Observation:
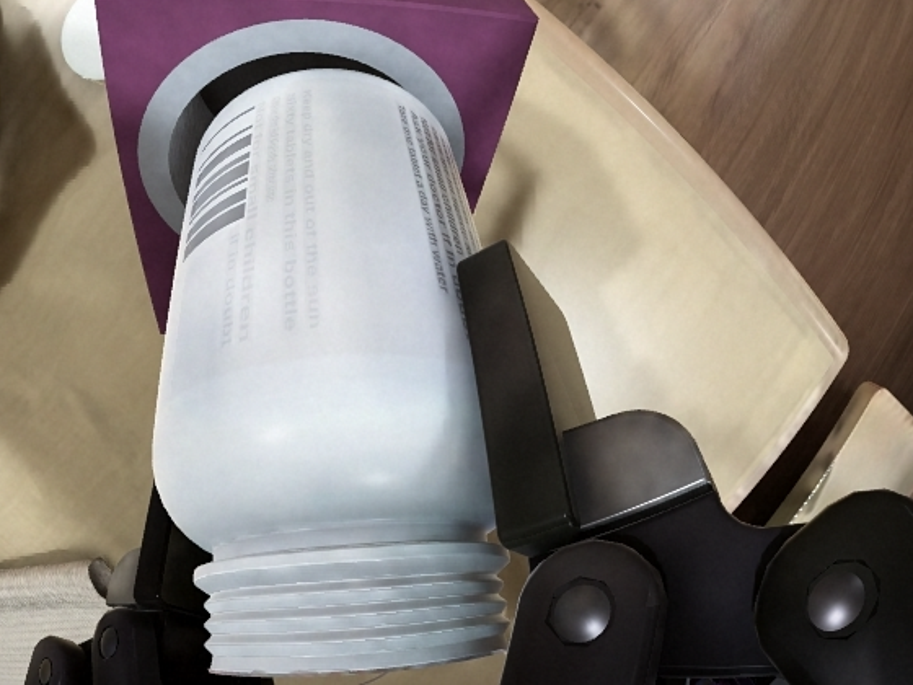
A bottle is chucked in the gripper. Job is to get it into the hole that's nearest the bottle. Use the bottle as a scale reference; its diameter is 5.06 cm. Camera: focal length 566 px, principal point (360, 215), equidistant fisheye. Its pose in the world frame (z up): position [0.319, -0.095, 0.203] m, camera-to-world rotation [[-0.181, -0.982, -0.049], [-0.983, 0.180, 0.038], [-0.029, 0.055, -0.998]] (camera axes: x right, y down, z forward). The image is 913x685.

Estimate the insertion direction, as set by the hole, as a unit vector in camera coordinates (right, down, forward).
[-0.10, -0.71, 0.70]

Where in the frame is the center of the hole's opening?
(302, 170)

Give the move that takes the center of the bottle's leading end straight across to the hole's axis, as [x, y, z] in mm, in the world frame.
[0.6, 4.2, 0.6]

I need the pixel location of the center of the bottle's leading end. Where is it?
(323, 171)

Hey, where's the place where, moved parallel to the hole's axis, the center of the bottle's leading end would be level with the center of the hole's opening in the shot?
(323, 169)

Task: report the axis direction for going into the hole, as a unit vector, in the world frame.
[0.68, 0.00, -0.73]

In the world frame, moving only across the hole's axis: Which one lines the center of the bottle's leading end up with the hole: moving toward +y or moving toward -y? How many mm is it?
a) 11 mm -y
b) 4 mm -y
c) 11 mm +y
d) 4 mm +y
d

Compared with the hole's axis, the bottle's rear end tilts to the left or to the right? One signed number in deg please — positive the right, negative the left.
-1

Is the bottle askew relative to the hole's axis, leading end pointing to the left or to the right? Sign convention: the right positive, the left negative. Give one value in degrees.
1

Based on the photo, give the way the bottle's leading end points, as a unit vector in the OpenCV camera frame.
[-0.08, -0.71, 0.69]

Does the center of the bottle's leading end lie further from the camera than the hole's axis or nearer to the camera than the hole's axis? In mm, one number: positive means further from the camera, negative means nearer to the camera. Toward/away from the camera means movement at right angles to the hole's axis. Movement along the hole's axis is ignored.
0

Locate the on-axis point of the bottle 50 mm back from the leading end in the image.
(338, 404)

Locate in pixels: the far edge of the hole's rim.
(309, 258)

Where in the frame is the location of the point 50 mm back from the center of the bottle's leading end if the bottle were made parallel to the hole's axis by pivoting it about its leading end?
(344, 403)

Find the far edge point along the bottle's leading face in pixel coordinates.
(327, 252)

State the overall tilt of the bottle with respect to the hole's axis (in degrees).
1 degree
